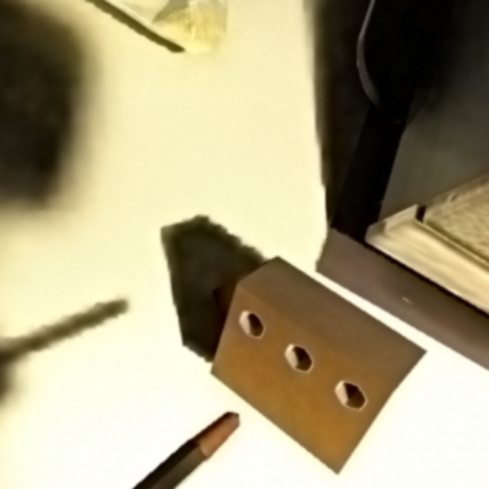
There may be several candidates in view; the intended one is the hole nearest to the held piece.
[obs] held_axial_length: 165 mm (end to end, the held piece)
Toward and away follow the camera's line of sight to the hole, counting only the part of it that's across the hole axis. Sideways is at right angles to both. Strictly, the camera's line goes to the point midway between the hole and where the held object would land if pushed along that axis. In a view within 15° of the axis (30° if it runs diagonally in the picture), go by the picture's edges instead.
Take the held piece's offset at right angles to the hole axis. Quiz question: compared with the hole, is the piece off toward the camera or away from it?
Toward it

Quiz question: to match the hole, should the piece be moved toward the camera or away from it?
Away from it
